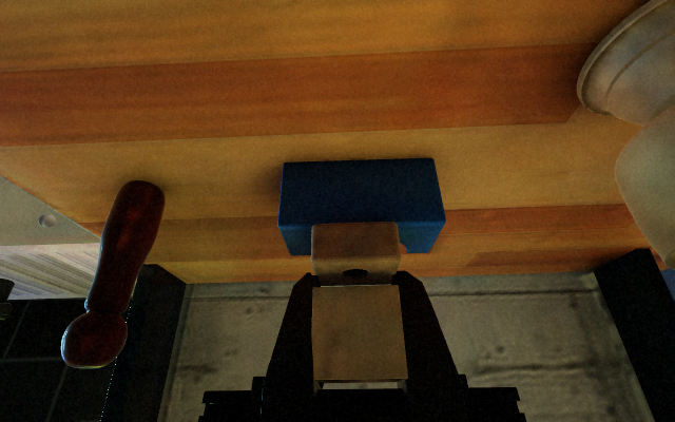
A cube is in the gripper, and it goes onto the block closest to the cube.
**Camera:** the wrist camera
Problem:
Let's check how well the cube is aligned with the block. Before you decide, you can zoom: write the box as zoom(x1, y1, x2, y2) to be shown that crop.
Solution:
zoom(230, 212, 440, 422)
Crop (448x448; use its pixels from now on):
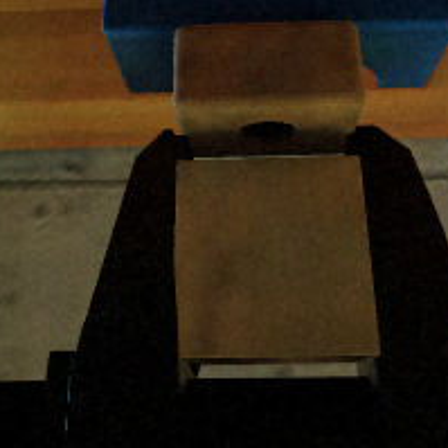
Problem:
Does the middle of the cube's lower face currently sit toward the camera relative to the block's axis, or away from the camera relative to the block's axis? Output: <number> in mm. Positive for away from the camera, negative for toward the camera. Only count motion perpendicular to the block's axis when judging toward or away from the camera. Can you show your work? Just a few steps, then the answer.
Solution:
Leading end at [269, 180], block at [268, 133]
Gap along the axis ≈ 5.5 mm
Pushed straight on, it lands at [267, 150]
Its miss has a component of 17.2 px away from the camera
Scale that way ≈ 1.76 px/mm
Offset = 17.2 / 1.76 = 9.8 mm
Final answer: +9.8
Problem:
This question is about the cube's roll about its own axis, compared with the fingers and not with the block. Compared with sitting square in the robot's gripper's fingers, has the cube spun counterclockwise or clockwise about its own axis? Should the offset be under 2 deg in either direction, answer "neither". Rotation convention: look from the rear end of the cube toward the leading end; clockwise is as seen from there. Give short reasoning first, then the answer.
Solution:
Across its leading end, its midline runs from [187, 183] to [351, 178]
Square in the fingers, that would run from [187, 183] to [351, 178]
So it's rolled about 0°
Final answer: neither
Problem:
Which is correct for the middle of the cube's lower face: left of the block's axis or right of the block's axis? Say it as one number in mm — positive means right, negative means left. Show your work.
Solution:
Leading end at [269, 180], block at [268, 133]
Gap along the axis ≈ 5.5 mm
Pushed straight on, it lands at [267, 150]
Its miss has a component of 1.8 px left
Scale that way ≈ 5.66 px/mm
Offset = 1.8 / 5.66 = 0.3 mm
Final answer: -0.3
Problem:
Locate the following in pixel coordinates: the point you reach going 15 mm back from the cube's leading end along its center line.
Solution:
[272, 269]
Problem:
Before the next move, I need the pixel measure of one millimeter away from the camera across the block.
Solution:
1.9
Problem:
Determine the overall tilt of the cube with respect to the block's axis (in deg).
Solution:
0
